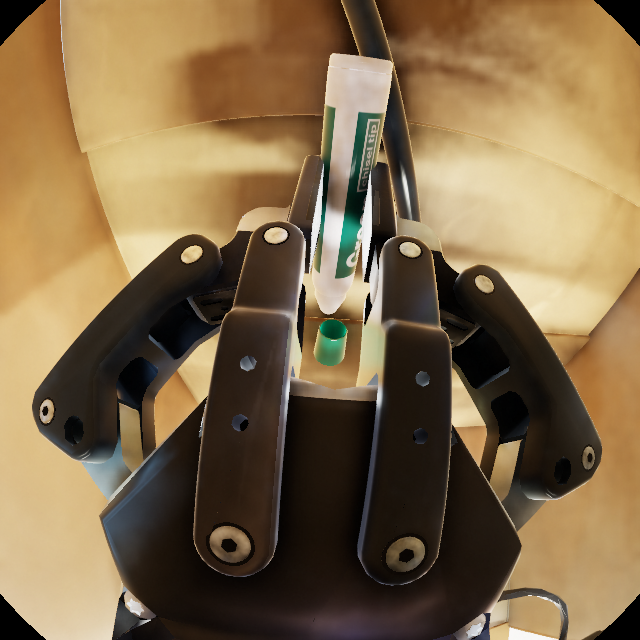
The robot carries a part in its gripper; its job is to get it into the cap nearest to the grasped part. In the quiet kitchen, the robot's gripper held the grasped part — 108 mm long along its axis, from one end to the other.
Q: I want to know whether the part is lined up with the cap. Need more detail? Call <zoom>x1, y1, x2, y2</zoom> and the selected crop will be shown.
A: <zoom>210, 240, 390, 420</zoom>
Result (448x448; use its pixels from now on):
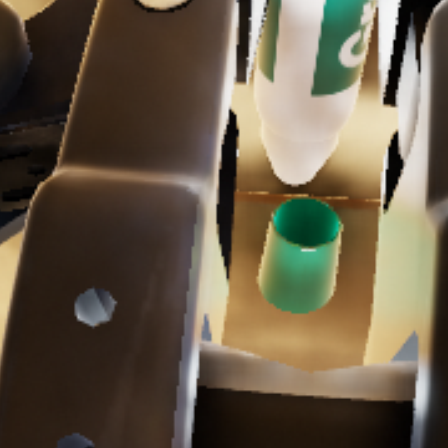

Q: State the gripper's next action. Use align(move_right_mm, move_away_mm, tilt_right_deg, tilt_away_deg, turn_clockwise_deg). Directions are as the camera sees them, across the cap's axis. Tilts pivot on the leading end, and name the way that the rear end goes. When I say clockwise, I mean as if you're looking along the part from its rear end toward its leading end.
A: align(4.1, 8.3, 0, 6, 0)

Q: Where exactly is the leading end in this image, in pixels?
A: x=294, y=168

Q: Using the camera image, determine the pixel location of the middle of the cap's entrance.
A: x=306, y=222

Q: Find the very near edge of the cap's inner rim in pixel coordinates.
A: x=303, y=246

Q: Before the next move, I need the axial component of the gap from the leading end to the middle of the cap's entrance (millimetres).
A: 24

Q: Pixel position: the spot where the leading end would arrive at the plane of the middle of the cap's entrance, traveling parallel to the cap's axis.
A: x=284, y=246

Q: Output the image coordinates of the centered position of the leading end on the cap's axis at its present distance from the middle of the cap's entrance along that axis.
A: x=319, y=144

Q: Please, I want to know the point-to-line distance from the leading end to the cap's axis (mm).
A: 9
